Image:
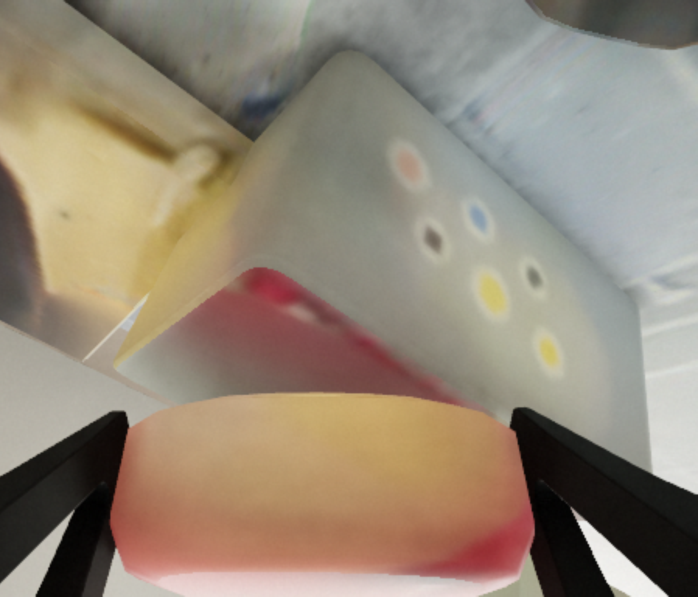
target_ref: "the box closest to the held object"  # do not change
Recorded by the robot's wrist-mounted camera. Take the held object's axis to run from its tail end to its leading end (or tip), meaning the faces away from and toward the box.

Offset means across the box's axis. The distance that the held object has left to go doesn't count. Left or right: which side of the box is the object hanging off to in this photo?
left
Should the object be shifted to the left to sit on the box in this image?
No
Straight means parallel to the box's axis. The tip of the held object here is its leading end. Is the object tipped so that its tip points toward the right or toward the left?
Its tip points toward the left.
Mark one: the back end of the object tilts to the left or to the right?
right
